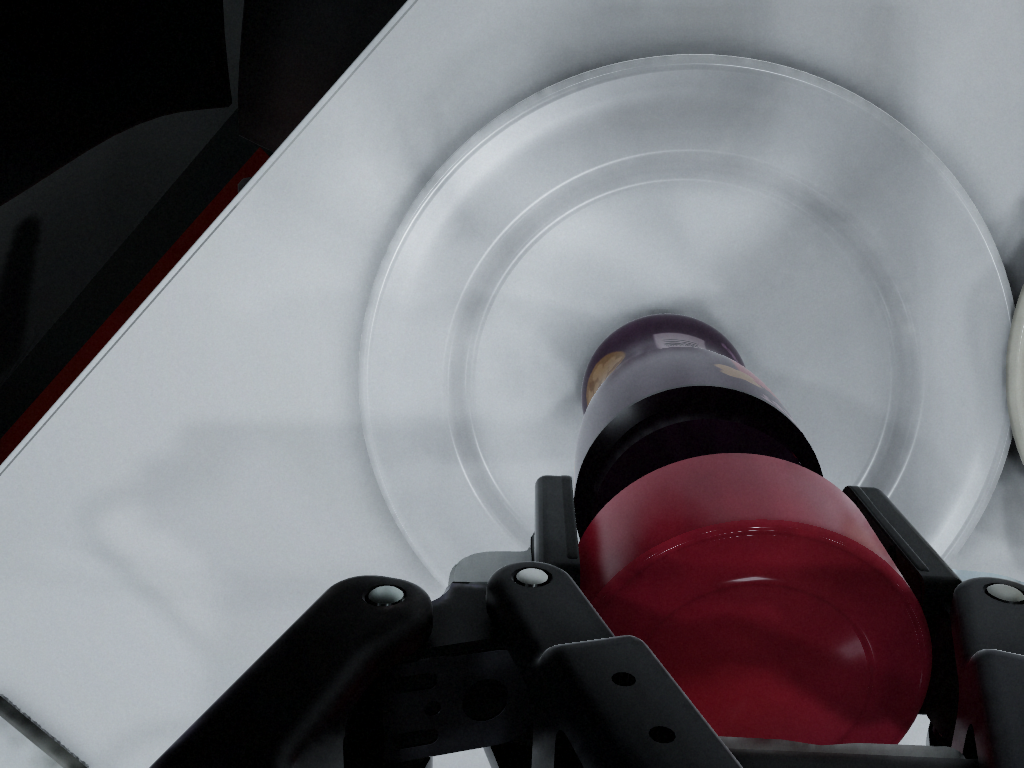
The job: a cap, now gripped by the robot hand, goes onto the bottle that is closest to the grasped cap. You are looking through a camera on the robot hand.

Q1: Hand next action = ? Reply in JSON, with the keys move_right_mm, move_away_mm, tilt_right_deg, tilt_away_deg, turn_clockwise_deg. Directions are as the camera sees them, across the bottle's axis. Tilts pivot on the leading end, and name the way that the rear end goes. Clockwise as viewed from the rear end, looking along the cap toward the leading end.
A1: {"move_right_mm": 0.3, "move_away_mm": -0.8, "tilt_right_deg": 0, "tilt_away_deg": -9, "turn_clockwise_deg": 0}
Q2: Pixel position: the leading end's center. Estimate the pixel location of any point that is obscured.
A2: (722,592)
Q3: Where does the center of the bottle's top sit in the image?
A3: (705,528)
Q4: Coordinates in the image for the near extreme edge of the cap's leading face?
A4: (682,458)
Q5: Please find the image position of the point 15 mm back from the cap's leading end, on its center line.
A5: (740,651)
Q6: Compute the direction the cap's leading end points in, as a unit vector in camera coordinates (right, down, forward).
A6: [0.04, -0.37, 0.93]
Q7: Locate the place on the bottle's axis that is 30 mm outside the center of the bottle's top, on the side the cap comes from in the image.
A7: (727,601)
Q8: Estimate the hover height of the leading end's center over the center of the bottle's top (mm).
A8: 25
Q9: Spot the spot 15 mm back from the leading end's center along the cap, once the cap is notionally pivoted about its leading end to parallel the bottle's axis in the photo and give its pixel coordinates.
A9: (736,638)
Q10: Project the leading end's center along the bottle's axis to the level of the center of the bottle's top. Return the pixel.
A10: (704,532)
